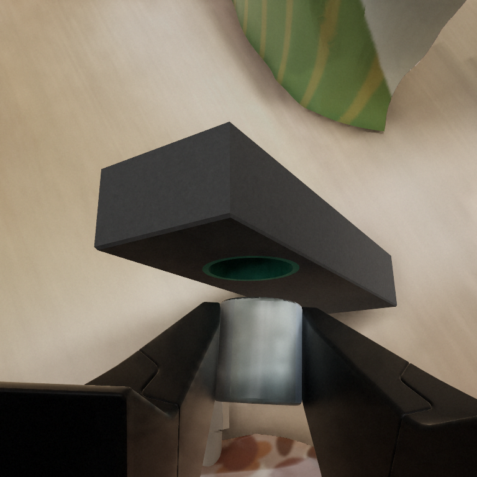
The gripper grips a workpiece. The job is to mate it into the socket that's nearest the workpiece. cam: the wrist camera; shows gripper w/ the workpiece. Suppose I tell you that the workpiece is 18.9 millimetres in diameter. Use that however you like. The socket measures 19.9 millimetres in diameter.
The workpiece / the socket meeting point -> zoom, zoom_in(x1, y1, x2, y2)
zoom_in(140, 190, 390, 440)
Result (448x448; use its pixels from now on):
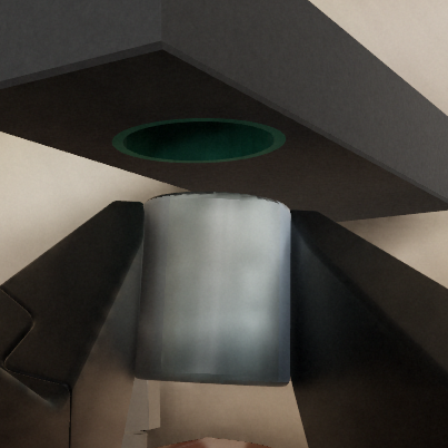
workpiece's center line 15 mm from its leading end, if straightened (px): [219, 327]
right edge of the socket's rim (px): [275, 141]
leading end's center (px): [216, 205]
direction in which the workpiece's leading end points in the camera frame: [0.05, -0.95, 0.32]
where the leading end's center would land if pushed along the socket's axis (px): [214, 142]
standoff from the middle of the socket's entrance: 8.3 mm
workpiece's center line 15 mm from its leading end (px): [212, 326]
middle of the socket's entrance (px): [198, 142]
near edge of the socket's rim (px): [197, 121]
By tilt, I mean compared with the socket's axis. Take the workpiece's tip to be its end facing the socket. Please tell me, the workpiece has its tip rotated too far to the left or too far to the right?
Too far to the right.
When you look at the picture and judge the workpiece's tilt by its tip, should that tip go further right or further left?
The tip should go further left.
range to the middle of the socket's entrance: 11.1 cm
